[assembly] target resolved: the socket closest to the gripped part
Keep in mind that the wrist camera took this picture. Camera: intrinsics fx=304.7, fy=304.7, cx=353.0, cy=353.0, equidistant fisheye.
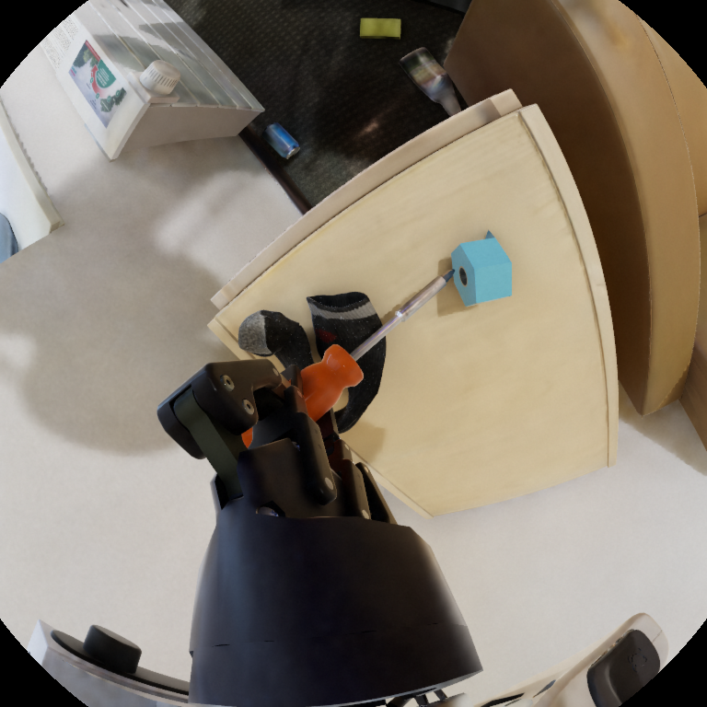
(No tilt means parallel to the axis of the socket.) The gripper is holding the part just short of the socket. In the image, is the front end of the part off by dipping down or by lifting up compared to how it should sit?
up

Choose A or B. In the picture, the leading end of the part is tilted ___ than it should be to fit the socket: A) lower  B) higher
B

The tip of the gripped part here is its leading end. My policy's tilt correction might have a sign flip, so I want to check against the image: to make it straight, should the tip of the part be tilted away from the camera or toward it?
The tip should be tilted toward the camera.

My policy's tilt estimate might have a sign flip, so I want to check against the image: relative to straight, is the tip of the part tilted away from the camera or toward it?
The tip is tilted away from the camera.

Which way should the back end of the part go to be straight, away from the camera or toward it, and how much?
Away from the camera, 21 degrees.

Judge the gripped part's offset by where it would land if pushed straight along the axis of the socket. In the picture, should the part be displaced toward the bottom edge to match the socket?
Yes

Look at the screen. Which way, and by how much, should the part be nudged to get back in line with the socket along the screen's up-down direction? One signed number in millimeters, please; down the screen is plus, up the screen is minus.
+6.2 mm

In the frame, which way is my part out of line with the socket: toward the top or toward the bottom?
top
